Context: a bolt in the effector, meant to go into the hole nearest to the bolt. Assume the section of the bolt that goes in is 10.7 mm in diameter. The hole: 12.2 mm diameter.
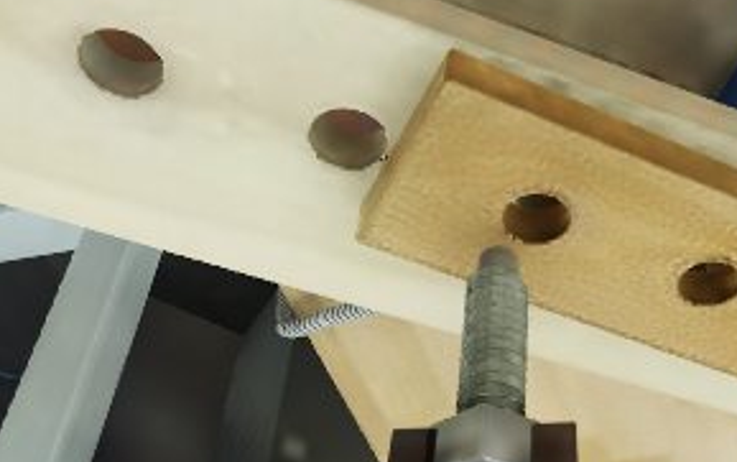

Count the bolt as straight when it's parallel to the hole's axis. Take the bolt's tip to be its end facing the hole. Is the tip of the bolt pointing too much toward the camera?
No

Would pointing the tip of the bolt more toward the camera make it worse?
No

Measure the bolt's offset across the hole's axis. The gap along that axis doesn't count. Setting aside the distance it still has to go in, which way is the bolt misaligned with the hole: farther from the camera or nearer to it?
Farther

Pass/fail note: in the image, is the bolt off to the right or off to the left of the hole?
Off to the left

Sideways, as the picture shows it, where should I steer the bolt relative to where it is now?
Further right

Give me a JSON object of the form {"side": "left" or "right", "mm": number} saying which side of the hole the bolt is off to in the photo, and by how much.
{"side": "left", "mm": 7}
